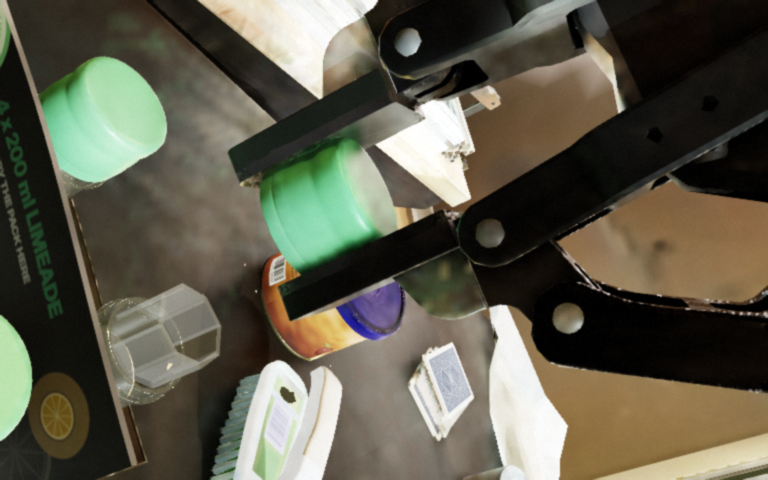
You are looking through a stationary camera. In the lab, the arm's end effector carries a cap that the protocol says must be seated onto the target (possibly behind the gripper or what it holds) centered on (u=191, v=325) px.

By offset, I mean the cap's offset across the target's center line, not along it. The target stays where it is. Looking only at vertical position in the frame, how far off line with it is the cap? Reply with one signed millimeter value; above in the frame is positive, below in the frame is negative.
+10.3 mm

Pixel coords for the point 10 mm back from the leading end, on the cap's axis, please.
(335, 206)

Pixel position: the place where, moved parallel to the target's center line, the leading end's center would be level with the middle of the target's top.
(175, 282)

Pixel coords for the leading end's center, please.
(294, 225)

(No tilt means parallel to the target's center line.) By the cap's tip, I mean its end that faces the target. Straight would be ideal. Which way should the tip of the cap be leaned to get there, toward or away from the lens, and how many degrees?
Away from the lens, 4°

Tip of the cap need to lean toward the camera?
No

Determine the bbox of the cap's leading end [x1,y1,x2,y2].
[258, 170, 327, 280]

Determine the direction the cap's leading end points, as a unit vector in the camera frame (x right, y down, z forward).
[-0.87, 0.38, 0.30]

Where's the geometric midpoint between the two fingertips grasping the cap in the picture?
(278, 236)

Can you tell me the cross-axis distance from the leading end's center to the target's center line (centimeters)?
1.04
